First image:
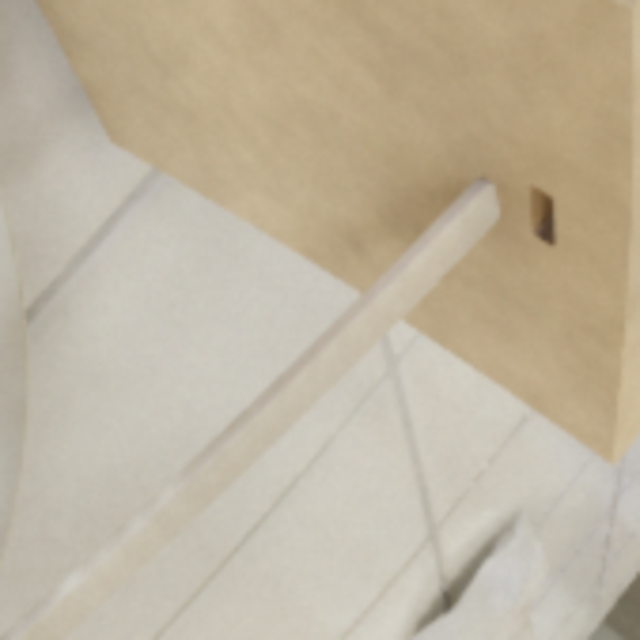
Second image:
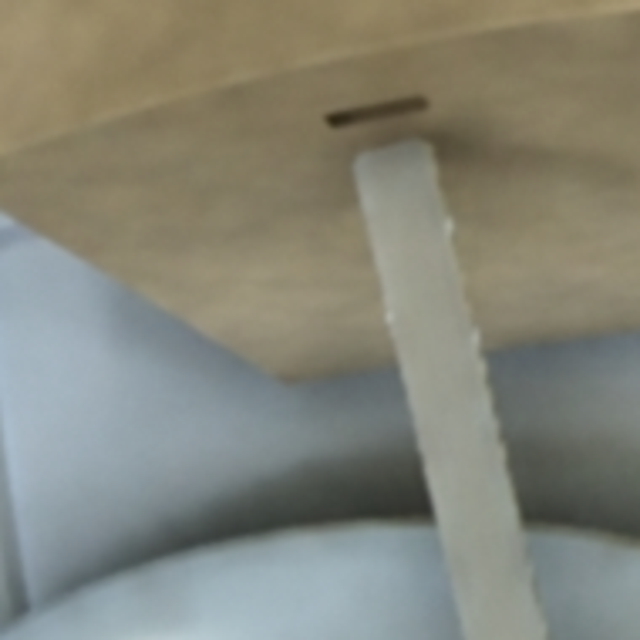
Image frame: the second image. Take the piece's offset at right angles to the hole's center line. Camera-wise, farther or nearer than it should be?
Farther
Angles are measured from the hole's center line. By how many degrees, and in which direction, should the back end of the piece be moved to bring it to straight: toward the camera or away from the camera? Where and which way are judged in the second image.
6°, toward the camera
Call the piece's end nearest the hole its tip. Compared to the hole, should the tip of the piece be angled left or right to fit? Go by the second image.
Right.
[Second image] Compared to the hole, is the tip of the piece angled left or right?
Left.
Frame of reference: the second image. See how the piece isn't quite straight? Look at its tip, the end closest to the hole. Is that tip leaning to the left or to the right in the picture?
Left
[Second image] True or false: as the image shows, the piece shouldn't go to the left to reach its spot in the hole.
False
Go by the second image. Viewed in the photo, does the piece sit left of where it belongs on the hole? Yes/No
No
